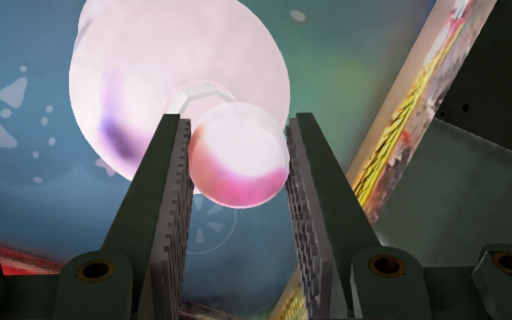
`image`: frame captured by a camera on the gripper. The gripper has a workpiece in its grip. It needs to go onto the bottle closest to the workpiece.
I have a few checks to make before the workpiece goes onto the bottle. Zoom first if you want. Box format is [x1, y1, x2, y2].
[100, 0, 330, 230]
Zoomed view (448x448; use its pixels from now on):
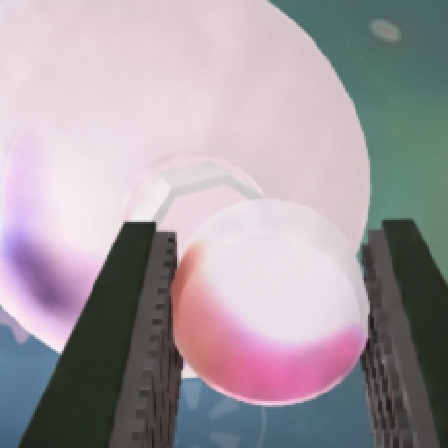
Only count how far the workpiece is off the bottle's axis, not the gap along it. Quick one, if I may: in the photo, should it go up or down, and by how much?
Up, 4.3 mm
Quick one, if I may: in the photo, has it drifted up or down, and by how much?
Down, 4.3 mm
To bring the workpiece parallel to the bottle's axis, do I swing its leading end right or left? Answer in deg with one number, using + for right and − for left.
-14
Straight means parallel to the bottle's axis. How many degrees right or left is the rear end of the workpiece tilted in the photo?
14° left.
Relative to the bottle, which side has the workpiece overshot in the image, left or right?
Right
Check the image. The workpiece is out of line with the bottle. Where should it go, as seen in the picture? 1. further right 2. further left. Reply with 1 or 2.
2
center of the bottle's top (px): [214, 247]
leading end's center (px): [270, 286]
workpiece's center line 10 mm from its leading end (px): [270, 306]
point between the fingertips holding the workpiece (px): [270, 302]
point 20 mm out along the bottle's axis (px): [244, 284]
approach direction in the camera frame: [-0.27, -0.30, 0.91]
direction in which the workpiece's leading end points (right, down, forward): [-0.03, -0.30, 0.95]
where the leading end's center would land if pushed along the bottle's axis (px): [257, 271]
